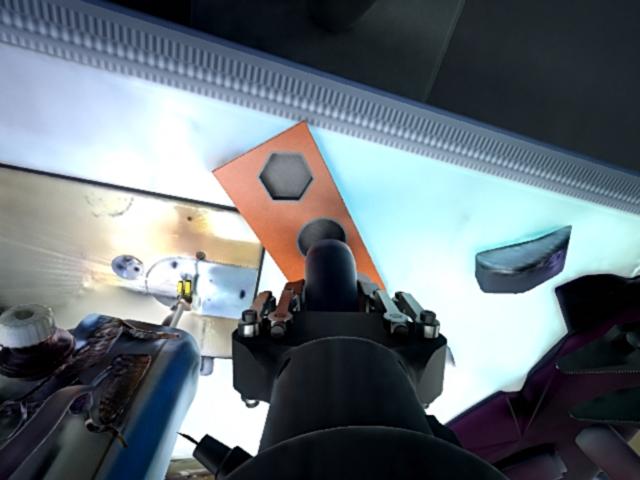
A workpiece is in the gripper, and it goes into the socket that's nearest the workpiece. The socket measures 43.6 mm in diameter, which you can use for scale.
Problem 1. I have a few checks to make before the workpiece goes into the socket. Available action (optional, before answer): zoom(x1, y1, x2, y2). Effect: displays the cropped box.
zoom(270, 200, 410, 340)
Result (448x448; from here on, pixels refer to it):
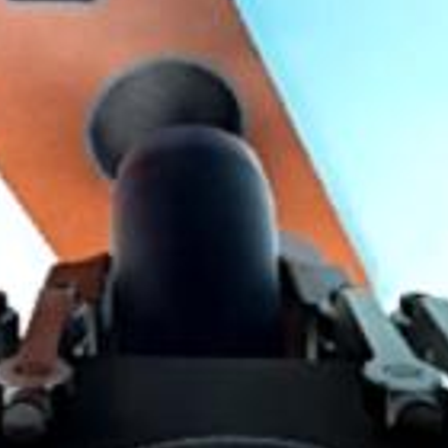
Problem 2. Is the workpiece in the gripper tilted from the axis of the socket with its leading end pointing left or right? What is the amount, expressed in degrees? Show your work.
Leading end at [190, 178]
50 mm back along its center line: [195, 318]
If it were straight, that would be at [222, 287]
The difference has a component of 33.6 px left
At about 4.28 px/mm, that's 33.6 / 4.28 = 7.9 mm
Its back end leans asin(7.9 / 50) = 9° that way, so its leading end points right
So: right, 9°
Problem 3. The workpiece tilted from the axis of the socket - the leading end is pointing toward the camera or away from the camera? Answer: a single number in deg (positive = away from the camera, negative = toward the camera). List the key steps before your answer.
Leading end at [190, 178]
50 mm back along its center line: [195, 318]
If it were straight, that would be at [222, 287]
The difference has a component of 25.5 px away from the camera
At about 3.37 px/mm, that's 25.5 / 3.37 = 7.6 mm
Its back end leans asin(7.6 / 50) = 9° that way, so its leading end points toward the camera
So: -9
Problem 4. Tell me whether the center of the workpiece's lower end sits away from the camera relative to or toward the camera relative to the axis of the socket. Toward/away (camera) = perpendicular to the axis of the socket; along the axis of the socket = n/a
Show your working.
Leading end at [190, 178], socket at [167, 131]
Gap along the axis ≈ 11.3 mm
Pushed straight in, it lands at [184, 159]
Its miss has a component of 31.6 px away from the camera
Scale that way ≈ 3.01 px/mm
Offset = 31.6 / 3.01 = 10.5 mm
So: away
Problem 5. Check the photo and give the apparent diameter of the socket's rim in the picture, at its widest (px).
153 px
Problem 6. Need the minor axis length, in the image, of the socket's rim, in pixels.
134 px
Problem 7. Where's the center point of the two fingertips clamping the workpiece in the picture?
[192, 262]
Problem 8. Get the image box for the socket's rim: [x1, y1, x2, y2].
[90, 61, 241, 196]
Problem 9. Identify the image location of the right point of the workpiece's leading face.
[261, 166]
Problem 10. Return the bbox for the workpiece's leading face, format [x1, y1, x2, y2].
[118, 122, 261, 230]
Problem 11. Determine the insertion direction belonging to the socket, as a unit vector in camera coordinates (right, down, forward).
[-0.12, -0.45, 0.88]
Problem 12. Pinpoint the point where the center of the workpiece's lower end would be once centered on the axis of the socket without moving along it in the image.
[172, 150]
